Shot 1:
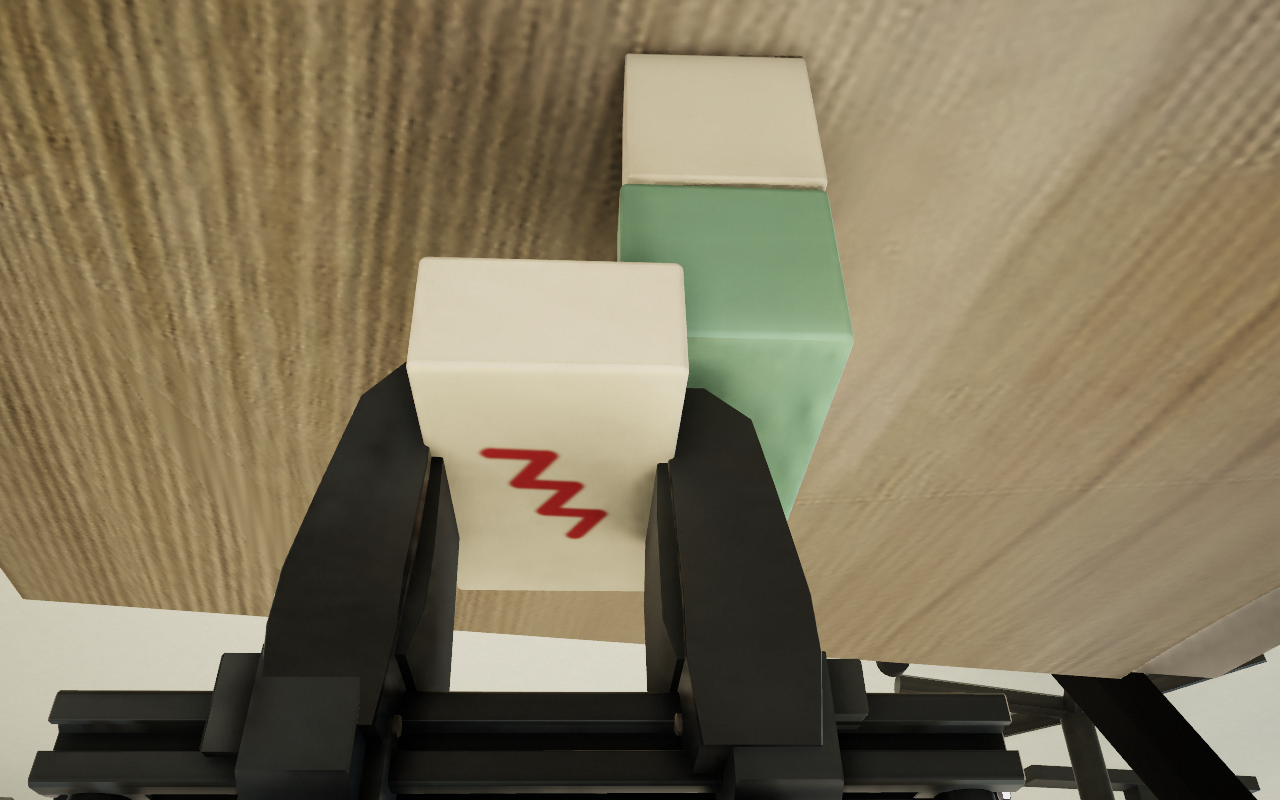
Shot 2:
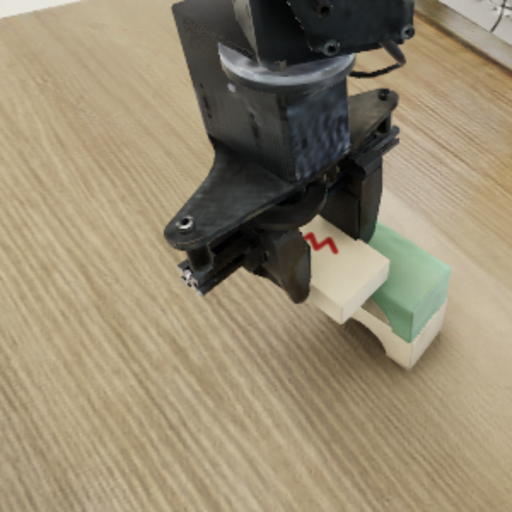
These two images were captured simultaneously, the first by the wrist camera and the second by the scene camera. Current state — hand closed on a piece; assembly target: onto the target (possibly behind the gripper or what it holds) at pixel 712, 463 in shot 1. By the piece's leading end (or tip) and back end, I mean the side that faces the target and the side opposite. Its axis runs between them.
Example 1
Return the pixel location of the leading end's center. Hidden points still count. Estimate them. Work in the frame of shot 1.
(555, 403)

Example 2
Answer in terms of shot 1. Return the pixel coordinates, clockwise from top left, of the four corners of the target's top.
(618, 334), (859, 340), (778, 554), (604, 553)

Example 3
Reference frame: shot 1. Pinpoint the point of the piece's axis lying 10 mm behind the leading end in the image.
(554, 468)

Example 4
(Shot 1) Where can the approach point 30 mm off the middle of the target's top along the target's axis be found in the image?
(725, 652)

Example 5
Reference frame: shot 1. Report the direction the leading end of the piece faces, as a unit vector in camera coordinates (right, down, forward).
[-0.02, -0.84, 0.54]

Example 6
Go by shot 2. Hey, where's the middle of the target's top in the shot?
(381, 254)

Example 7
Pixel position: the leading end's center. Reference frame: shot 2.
(314, 263)

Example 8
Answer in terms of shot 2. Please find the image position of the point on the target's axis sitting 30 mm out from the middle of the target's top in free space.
(383, 213)

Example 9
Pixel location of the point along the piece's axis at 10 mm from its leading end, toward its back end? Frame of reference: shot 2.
(314, 250)

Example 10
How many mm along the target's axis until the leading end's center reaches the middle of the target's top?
2 mm

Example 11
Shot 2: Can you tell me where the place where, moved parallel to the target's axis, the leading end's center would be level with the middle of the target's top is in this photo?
(315, 266)

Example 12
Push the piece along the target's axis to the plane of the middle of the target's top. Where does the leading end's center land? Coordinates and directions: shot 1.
(556, 388)

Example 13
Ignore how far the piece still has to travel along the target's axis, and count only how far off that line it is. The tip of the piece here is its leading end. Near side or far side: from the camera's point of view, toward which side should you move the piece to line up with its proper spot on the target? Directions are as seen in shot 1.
Far side

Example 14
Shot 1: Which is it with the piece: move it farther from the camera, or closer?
Move it farther from the camera, 20 mm.

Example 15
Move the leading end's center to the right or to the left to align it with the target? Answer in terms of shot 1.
Right

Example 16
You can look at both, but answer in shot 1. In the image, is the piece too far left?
Yes

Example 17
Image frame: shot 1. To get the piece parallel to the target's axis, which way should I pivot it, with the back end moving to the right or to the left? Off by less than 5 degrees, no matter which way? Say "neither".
neither

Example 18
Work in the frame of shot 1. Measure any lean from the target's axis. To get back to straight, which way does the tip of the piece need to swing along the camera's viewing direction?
Away from the camera
